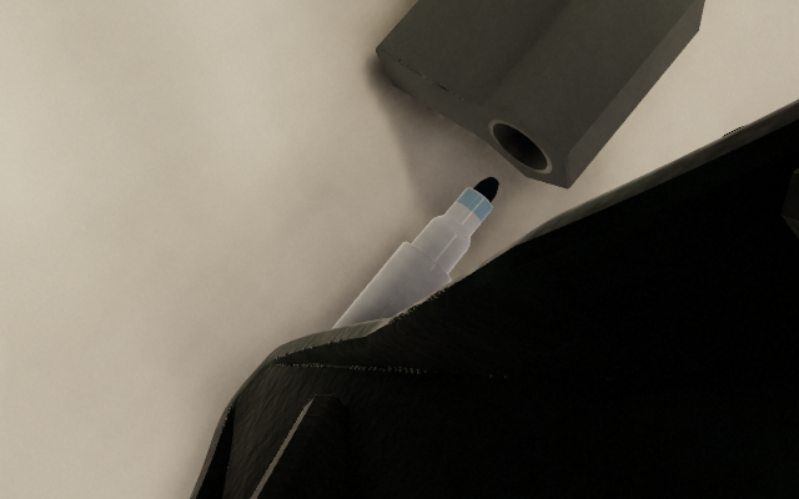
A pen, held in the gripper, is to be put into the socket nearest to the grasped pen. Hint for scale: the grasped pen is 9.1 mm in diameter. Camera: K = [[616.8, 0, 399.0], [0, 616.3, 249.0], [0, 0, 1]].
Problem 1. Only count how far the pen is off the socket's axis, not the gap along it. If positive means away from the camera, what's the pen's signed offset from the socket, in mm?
-2 mm
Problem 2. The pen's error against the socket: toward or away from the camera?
Toward
